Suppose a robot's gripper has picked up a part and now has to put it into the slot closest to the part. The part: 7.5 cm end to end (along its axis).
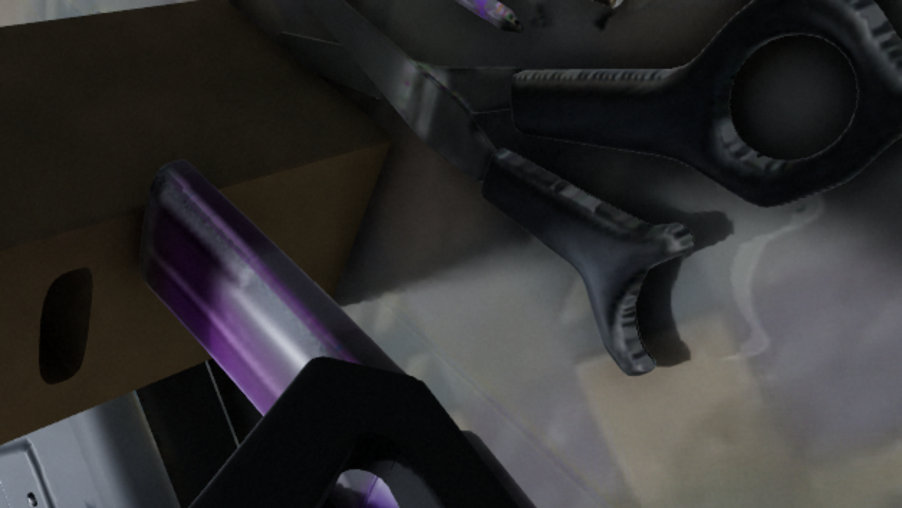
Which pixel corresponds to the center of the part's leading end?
(161, 223)

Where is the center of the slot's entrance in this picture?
(64, 330)

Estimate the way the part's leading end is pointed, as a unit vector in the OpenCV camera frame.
[-0.59, -0.67, 0.45]

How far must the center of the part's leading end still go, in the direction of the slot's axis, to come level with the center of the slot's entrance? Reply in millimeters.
1.6 mm

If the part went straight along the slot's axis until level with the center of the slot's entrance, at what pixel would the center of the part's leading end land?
(155, 217)

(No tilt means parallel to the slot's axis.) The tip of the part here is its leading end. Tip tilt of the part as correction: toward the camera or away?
As correction, the tip should be tilted 3° toward the camera.

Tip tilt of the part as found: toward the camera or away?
As found, the tip is tilted 3° away from the camera.

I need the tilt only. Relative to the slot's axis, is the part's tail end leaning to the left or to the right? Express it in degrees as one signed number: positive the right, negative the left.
-2

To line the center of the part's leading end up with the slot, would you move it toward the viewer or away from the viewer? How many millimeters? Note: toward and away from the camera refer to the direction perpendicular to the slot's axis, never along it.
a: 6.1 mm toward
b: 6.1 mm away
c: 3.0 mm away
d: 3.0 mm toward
b

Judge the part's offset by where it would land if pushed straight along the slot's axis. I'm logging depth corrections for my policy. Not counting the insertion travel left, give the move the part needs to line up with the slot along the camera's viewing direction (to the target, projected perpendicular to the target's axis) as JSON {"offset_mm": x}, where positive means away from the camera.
{"offset_mm": 6.1}
